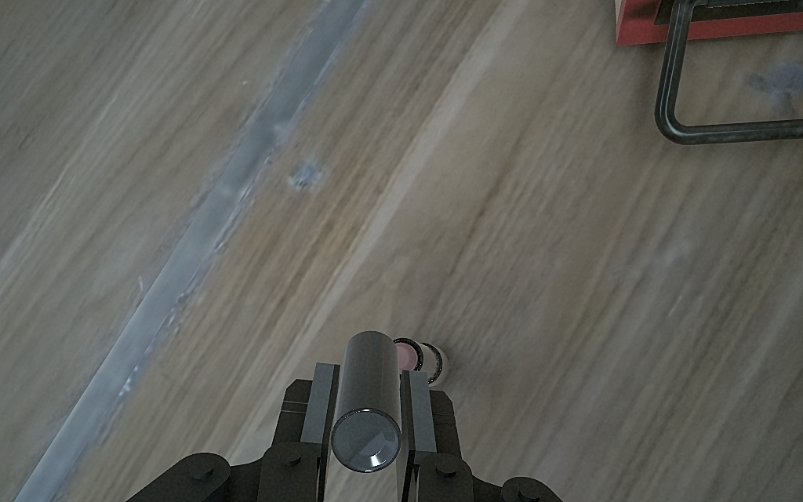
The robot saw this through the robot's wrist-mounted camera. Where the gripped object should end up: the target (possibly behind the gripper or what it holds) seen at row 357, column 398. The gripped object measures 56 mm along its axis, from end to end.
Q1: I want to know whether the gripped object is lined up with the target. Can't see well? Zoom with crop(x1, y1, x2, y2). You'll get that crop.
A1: crop(290, 300, 430, 440)
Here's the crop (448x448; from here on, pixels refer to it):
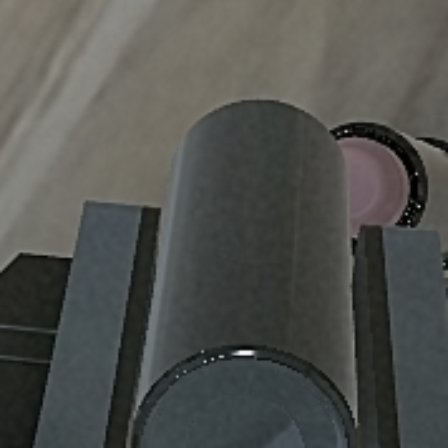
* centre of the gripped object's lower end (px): (258, 183)
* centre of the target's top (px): (348, 185)
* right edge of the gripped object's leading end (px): (348, 175)
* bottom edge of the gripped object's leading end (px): (258, 266)
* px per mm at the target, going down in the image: 8.7
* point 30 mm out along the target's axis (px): (287, 168)
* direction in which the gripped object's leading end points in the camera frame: [-0.02, -0.23, 0.97]

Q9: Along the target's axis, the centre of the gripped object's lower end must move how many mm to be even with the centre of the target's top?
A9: Can't tell exactly from nearly end-on: probably 22 to 48 mm. A side view would help.
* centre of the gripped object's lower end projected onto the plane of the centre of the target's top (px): (317, 197)

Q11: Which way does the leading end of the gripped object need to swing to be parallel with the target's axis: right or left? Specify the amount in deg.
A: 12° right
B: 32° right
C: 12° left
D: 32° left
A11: A

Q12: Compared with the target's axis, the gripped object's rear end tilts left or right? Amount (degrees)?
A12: 12° right

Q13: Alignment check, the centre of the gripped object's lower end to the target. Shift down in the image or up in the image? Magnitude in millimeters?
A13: 1.3 mm up

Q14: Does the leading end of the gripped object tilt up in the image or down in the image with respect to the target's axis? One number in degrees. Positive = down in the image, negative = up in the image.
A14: -25

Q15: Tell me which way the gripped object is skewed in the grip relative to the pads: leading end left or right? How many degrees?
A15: 1° right
